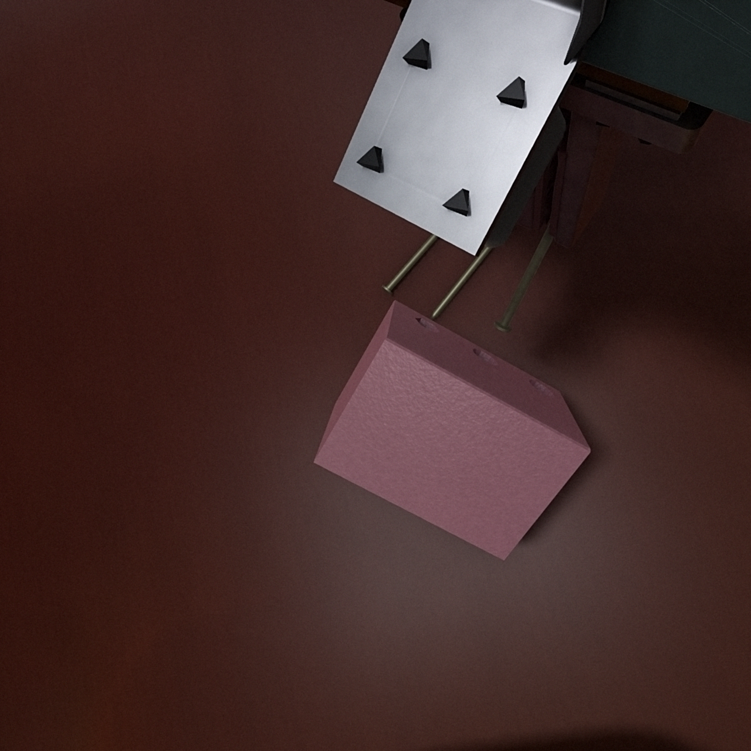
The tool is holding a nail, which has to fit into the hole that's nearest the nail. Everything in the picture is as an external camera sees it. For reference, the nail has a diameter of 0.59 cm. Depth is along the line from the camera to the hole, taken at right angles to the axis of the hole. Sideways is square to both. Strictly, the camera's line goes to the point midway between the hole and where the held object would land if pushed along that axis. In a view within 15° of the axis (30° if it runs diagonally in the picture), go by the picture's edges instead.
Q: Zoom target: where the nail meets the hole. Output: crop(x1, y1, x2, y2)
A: crop(410, 250, 580, 420)
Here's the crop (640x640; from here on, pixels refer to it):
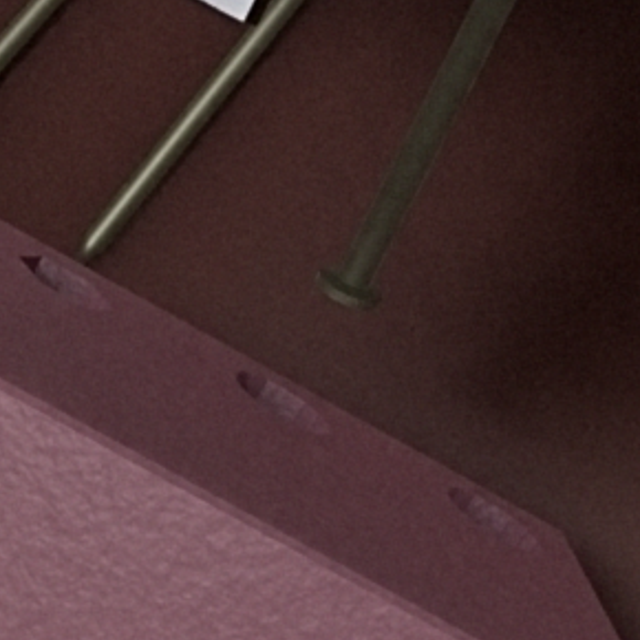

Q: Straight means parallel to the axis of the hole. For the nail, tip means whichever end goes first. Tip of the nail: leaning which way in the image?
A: Right

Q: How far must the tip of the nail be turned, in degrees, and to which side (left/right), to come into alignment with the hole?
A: 6 degrees, left

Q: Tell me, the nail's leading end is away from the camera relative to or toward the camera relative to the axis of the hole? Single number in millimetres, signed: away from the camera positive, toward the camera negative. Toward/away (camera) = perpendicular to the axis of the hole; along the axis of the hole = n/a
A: -3.9

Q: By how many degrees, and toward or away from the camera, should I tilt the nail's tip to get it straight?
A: 9 degrees, toward the camera.

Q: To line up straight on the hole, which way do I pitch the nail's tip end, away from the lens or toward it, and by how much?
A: Toward the lens, 9°

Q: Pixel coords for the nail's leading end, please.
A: [346, 293]

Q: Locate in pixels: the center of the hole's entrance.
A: [282, 402]

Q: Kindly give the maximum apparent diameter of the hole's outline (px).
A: 111 px

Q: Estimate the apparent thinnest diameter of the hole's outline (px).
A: 26 px

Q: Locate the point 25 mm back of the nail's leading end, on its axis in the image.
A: [478, 33]

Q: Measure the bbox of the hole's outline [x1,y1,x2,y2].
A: [235, 370, 329, 435]

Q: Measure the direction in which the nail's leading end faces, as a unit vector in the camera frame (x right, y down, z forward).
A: [-0.33, 0.82, 0.47]

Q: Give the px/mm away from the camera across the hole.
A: 2.6

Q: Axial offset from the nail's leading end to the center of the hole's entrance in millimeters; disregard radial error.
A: 12.3 mm

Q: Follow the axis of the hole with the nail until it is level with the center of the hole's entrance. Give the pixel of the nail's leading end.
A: [270, 407]
